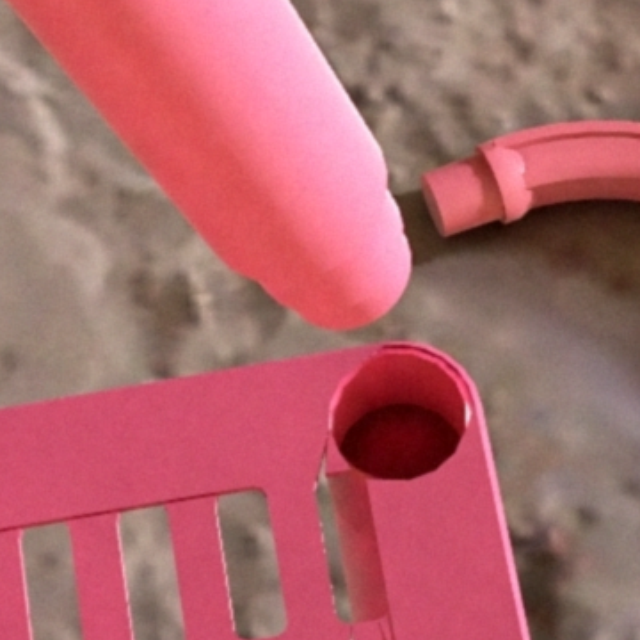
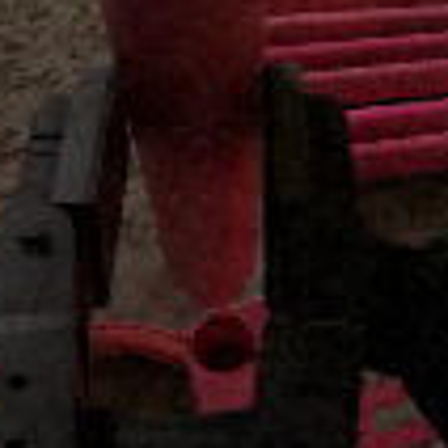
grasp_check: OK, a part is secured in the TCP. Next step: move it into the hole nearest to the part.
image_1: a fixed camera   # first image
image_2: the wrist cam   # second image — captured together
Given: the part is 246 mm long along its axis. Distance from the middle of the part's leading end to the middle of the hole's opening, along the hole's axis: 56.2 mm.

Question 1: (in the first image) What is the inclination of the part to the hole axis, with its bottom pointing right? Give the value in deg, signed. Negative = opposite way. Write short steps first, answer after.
Bottom at (346, 268)
50 mm back along its center line: (228, 103)
If it were straight, that would be at (324, 90)
The difference has a component of 97.2 px left
At about 8.57 px/mm, that's 97.2 / 8.57 = 11.3 mm
Its upper end leans asin(11.3 / 50) = 13° that way, so its bottom points right
Answer: 13
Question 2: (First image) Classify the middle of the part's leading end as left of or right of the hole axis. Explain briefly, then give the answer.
Bottom at (346, 268), hole at (397, 416)
Gap along the axis ≈ 56.2 mm
Pushed straight in, it lands at (364, 417)
Its miss has a component of 32.6 px left
Scale that way ≈ 6.42 px/mm
Offset = 32.6 / 6.42 = 5.1 mm
Answer: left
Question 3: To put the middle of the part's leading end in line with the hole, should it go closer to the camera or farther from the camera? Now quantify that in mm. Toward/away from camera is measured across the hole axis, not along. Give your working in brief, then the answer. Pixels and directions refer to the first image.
The first image: bottom at (346, 268), hole at (397, 416)
The second image: bottom at (213, 278), hole at (223, 344)
Let g be the gap along the axis, d the offset away from the first image's camera, and s the offset to the right in the first image
s ≈ -5.1 mm
In the first image it looks 20.6 mm out along the axis: 0.36 g + 0.93 d + 0.02 s = 20.6
In the second image it looks 18.9 mm out along the axis: 0.42 g - 0.07 d + 0.91 s = 18.9
Solving: g = 56.1 mm, d = 0.5 mm
Answer: 0.5 mm closer
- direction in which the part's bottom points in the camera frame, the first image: [0.36, 0.36, 0.86]
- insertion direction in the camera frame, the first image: [0.14, 0.38, 0.91]
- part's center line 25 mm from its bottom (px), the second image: (210, 254)
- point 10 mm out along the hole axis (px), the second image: (221, 331)
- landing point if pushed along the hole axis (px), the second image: (224, 358)
